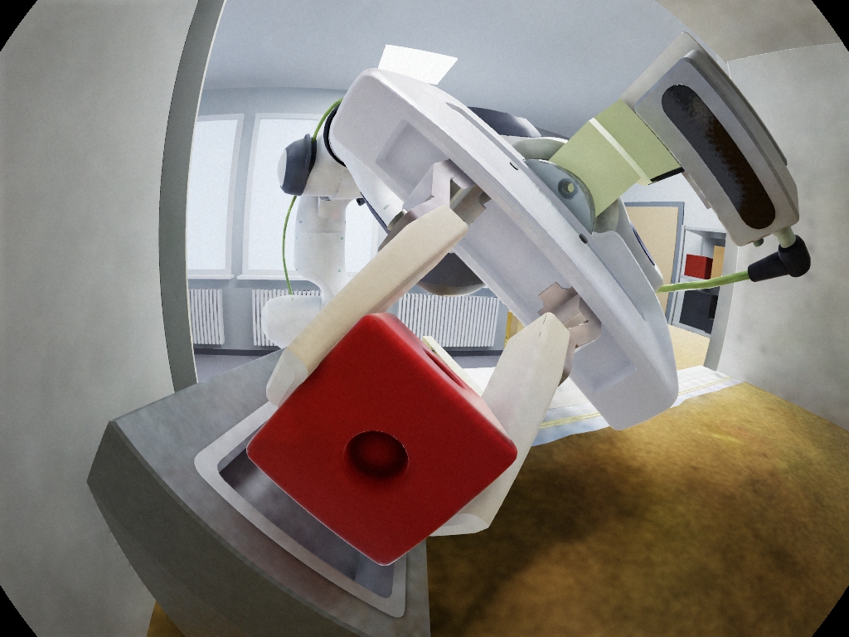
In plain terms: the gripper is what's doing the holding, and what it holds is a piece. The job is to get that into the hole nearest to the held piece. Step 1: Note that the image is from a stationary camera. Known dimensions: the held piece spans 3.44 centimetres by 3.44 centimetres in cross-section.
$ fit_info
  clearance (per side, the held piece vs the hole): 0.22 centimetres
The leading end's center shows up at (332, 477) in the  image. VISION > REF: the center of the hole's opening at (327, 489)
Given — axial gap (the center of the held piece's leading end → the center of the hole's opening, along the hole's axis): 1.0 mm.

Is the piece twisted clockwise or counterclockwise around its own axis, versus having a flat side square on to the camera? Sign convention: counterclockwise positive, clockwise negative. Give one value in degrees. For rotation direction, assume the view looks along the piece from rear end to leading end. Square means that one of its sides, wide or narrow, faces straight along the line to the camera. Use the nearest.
10
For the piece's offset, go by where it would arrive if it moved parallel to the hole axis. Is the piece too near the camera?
No
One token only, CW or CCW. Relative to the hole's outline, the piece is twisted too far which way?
CW
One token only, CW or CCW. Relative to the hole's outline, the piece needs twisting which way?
CCW
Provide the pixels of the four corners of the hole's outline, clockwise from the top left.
(211, 467), (289, 401), (399, 495), (391, 602)
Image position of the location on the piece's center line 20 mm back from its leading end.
(393, 418)
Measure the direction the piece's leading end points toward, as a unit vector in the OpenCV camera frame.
[-0.69, 0.72, 0.01]
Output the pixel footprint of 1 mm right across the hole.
4.7
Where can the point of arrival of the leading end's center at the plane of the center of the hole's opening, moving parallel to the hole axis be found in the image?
(329, 480)
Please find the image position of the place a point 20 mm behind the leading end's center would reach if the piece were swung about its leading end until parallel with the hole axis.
(393, 418)
